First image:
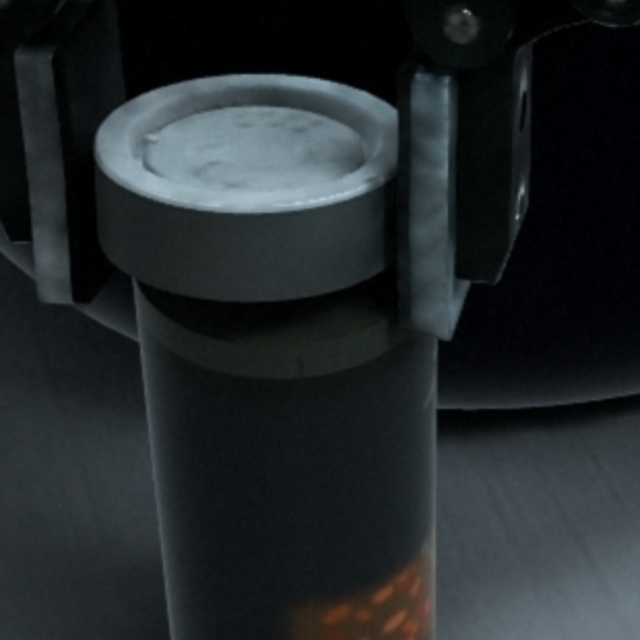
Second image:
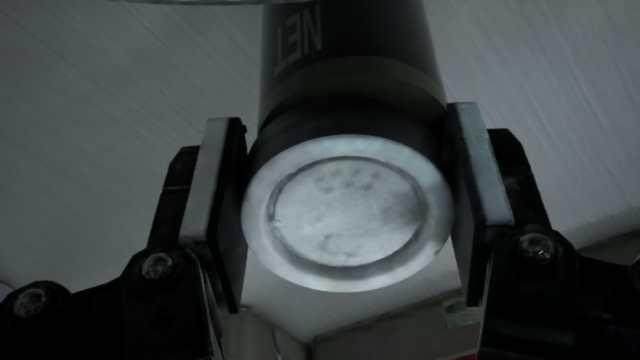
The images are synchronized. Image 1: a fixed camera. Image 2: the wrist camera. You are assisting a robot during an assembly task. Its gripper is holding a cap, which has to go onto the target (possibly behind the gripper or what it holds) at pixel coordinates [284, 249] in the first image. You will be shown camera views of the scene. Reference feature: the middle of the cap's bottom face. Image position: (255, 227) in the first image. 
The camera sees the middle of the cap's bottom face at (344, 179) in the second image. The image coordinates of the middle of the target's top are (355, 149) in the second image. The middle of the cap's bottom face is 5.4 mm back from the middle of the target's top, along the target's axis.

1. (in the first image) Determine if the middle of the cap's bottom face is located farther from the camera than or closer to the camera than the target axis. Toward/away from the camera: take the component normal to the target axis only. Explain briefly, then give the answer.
The first image: leading end at (255, 227), target at (284, 249)
The second image: leading end at (344, 179), target at (355, 149)
Let g be the gap along the axis, d the offset away from the first image's camera, and s the offset to the right in the first image
s ≈ -3.6 mm
In the first image it looks 3.0 mm out along the axis: 0.8 g + 0.6 d = 3.0
In the second image it looks 6.1 mm out along the axis: 0.74 g - 0.64 d - 0.18 s = 6.1
Solving: g = 5.4 mm, d = -2.2 mm
Final answer: closer
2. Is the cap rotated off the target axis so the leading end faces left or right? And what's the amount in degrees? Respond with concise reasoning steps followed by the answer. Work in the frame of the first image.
Leading end at (255, 227)
10 mm back along its center line: (253, 157)
If it were straight, that would be at (250, 164)
The difference has a component of 3.5 px right
At about 7.87 px/mm, that's 3.5 / 7.87 = 0.4 mm
Its rear end leans asin(0.4 / 10) = 2° that way, so its leading end points left
Final answer: 2° left
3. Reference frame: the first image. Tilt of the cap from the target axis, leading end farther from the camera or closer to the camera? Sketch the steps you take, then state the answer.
Leading end at (255, 227)
10 mm back along its center line: (253, 157)
If it were straight, that would be at (250, 164)
The difference has a component of 7.9 px farther from the camera
At about 4.54 px/mm, that's 7.9 / 4.54 = 1.7 mm
Its rear end leans asin(1.7 / 10) = 10° that way, so its leading end points closer to the camera
Final answer: closer
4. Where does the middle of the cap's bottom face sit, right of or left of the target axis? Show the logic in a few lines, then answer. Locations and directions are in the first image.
Leading end at (255, 227), target at (284, 249)
Gap along the axis ≈ 5.4 mm
Pushed straight on, it lands at (257, 261)
Its miss has a component of 27.2 px left
Scale that way ≈ 7.6 px/mm
Offset = 27.2 / 7.6 = 3.6 mm
Final answer: left
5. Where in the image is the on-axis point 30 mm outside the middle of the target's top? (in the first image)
(271, 53)
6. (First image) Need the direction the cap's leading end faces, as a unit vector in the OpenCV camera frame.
[0.00, 0.84, 0.55]
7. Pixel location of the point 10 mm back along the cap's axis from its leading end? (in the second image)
(346, 213)
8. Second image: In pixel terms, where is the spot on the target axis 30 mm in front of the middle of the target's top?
(366, 274)
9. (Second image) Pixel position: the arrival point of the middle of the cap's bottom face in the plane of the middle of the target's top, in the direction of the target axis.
(342, 160)
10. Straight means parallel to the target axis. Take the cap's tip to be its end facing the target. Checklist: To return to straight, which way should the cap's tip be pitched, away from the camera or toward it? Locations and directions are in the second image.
The tip should be pitched 10° toward the camera.
